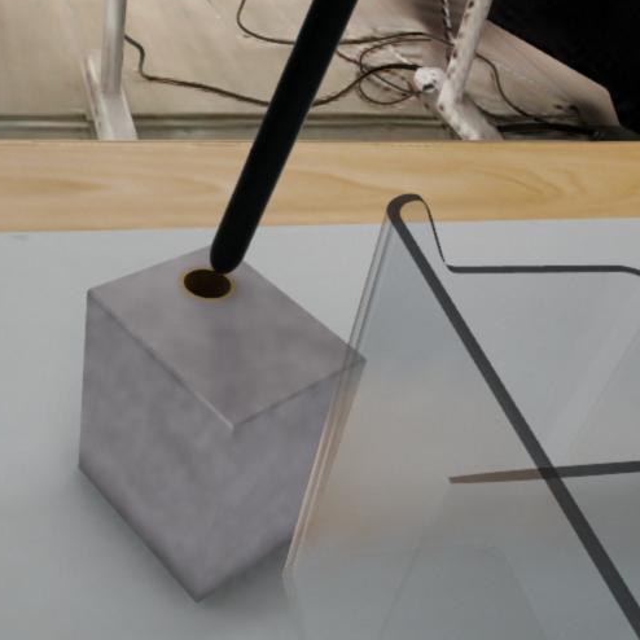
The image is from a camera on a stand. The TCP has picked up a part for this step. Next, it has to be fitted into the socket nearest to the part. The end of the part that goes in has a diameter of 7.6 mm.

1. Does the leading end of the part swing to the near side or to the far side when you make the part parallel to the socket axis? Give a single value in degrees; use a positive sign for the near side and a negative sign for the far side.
-2

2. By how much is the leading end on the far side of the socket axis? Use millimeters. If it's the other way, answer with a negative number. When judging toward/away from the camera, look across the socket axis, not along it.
0.5

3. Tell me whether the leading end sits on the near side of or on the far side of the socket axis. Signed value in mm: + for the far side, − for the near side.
0.5

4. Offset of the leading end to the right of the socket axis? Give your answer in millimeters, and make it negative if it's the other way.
2.0

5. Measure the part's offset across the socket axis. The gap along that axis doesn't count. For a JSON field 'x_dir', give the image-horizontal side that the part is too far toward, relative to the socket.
right

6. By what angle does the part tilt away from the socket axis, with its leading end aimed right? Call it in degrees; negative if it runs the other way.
-11

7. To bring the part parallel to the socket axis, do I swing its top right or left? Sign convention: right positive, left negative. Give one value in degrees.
-11

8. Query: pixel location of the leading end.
(218, 271)

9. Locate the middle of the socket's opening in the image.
(207, 283)

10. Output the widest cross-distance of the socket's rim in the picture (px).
48 px

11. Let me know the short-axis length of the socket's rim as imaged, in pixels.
28 px

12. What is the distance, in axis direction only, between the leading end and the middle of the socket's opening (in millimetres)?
3.2 mm

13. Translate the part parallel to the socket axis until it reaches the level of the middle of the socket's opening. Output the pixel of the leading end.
(216, 283)
